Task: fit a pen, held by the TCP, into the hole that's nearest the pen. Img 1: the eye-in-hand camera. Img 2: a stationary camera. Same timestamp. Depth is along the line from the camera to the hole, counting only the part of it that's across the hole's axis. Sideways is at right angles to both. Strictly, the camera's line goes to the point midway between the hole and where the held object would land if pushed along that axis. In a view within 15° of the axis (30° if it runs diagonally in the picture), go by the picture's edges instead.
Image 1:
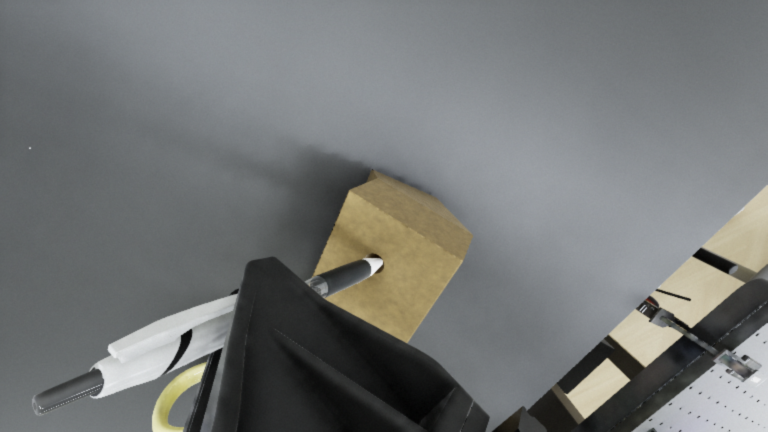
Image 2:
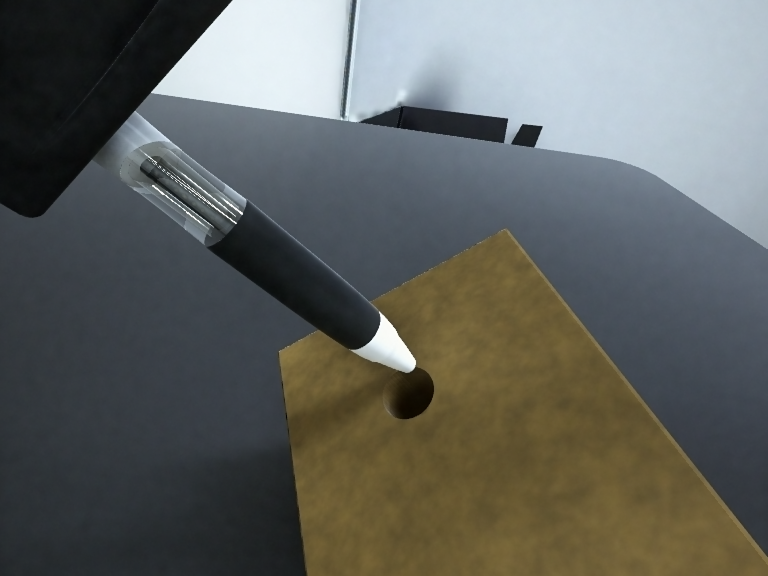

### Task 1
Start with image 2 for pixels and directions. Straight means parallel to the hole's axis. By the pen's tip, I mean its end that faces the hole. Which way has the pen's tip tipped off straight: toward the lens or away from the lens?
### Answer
Toward the lens, by 9°.
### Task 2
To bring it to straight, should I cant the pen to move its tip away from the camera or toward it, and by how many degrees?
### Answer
Tip away from the camera, 9°
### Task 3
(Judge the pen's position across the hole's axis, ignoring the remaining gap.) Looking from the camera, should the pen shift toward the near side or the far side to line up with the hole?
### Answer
Near side
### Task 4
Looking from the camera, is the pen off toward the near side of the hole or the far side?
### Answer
Far side
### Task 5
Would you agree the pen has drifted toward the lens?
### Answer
No
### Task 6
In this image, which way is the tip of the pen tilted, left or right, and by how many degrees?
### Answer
Right, 8 degrees
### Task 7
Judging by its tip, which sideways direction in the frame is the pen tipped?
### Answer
Right
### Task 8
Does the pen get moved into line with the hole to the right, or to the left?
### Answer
left
